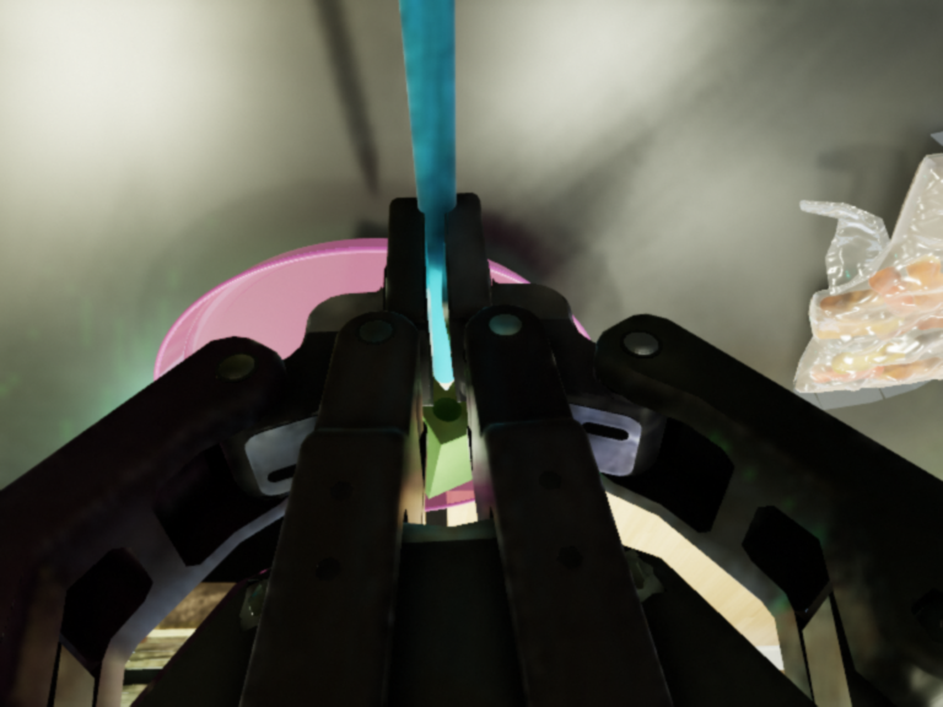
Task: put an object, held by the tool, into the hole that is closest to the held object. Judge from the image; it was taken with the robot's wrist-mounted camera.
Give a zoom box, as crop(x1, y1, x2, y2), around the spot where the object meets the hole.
crop(360, 310, 510, 460)
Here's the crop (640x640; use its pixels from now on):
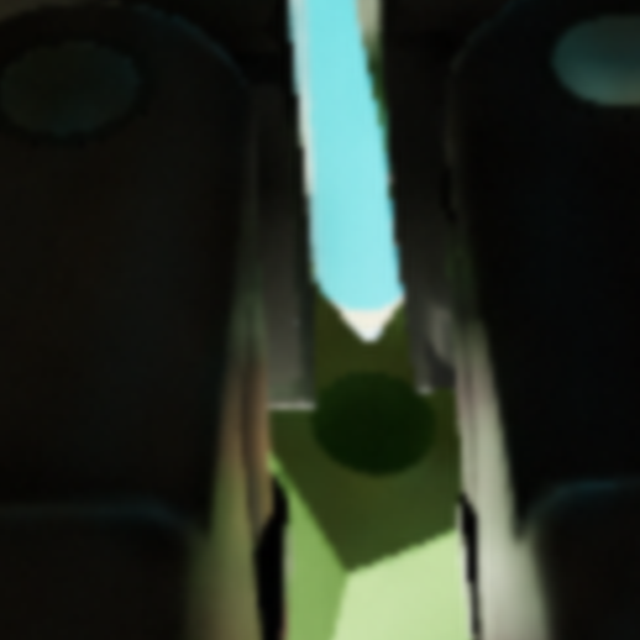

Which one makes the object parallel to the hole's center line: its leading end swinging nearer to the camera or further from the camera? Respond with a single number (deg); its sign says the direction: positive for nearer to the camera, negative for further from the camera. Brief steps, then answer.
If it were straight, the object would be seen about 38° from end-on
It's seen about 20° from end-on
Its tail end leans 38 - 20 = 18° nearer to the camera, so its leading end points further from the camera
Answer: 18

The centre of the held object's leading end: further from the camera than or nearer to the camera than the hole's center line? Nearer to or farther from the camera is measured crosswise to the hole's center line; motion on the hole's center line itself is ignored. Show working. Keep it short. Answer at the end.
Leading end at [368, 334], hole at [373, 423]
Gap along the axis ≈ 15.2 mm
Pushed straight in, it lands at [344, 449]
Its miss has a component of 32.3 px nearer to the camera
Scale that way ≈ 10.11 px/mm
Offset = 32.3 / 10.11 = 3.2 mm
Answer: nearer

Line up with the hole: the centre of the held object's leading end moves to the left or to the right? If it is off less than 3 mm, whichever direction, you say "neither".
neither

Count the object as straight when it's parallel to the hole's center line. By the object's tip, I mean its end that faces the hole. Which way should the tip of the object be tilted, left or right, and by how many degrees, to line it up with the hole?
Left, 5 degrees

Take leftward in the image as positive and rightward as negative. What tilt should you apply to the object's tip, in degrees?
5°

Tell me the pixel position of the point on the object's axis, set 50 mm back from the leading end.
[354, 46]

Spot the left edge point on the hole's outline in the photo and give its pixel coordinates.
[312, 409]

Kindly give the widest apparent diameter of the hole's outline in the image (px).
126 px

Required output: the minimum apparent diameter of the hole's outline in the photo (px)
101 px

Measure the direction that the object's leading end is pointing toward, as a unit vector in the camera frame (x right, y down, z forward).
[-0.02, 0.39, 0.92]
